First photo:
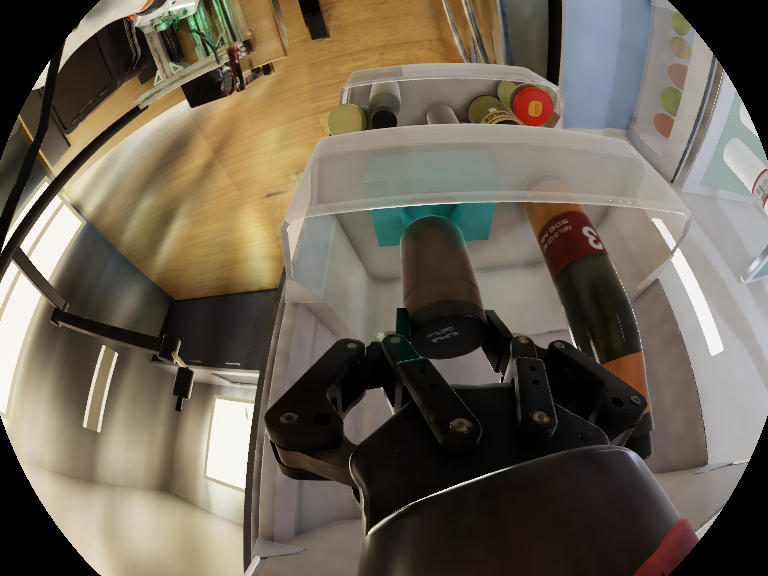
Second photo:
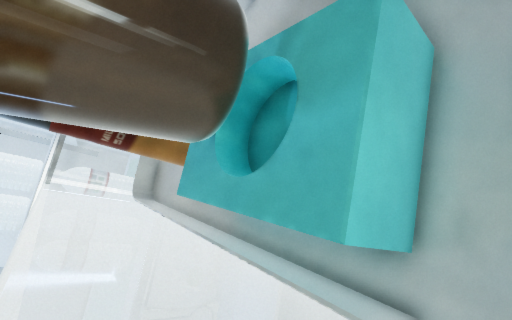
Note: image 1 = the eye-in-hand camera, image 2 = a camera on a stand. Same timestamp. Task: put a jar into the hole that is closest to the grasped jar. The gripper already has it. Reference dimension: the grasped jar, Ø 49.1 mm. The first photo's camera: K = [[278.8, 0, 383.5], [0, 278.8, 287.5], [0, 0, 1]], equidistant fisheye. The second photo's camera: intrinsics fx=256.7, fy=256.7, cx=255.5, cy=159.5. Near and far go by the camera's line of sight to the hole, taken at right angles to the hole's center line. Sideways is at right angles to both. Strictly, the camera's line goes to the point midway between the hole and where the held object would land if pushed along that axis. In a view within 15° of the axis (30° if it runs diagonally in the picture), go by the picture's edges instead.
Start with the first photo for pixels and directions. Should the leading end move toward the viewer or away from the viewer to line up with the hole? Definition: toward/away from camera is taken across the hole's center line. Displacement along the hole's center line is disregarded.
Toward
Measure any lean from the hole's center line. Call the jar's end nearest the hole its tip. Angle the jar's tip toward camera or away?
toward
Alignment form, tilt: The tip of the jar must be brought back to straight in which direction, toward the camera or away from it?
The tip must be brought back 9° toward the camera.
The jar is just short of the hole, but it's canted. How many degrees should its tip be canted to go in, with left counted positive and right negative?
-2°
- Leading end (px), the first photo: [430, 239]
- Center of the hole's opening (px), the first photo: [432, 215]
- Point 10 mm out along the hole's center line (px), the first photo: [433, 223]
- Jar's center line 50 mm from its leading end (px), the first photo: [439, 286]
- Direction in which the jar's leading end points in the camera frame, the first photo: [0.01, -0.74, 0.68]
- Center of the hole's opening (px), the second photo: [249, 115]
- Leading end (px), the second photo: [213, 74]
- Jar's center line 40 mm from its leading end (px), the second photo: [71, 26]
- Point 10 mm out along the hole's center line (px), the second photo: [228, 105]
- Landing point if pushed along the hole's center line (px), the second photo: [257, 98]
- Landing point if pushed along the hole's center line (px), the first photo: [428, 221]
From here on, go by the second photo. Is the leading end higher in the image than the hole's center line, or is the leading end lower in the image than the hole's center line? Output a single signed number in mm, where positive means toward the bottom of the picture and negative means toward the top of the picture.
-7.4
